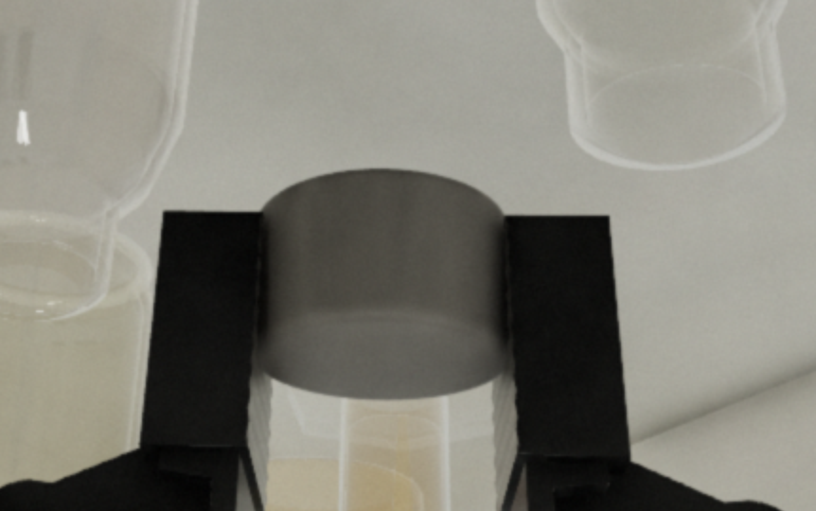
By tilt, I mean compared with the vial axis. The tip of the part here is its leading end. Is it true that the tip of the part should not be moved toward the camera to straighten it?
Yes
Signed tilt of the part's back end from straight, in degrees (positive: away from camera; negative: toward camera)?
+3°
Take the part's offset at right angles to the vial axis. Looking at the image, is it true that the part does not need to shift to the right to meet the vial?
No
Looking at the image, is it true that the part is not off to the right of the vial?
Yes
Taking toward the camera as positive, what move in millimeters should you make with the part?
3.4 mm
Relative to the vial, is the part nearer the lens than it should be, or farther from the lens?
Farther
